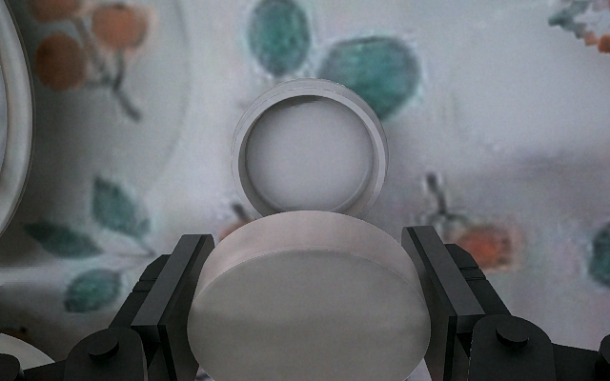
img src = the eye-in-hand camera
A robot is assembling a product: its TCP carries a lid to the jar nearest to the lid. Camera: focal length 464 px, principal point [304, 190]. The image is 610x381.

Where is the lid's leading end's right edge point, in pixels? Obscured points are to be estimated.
[418, 302]

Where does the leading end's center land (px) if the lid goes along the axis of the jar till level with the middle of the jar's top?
[310, 255]

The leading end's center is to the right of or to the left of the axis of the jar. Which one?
Right

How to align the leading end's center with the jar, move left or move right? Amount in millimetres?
1.5 mm left

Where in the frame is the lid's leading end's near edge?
[314, 209]

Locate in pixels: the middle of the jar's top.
[308, 166]

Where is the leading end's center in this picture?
[308, 299]

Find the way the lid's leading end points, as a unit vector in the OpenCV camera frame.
[0.01, -0.54, 0.84]

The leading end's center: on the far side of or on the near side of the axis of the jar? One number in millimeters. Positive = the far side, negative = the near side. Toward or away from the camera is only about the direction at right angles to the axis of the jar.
26.0

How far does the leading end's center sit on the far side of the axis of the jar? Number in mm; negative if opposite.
26.0

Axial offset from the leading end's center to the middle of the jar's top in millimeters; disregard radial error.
Hard to tell when looking along the axis: about 23 to 37 mm. A side view would settle it.

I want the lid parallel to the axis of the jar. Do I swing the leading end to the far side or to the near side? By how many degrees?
19° to the far side

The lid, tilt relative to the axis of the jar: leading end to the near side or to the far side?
Near side

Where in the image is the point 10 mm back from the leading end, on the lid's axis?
[308, 334]

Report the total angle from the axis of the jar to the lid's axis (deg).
19
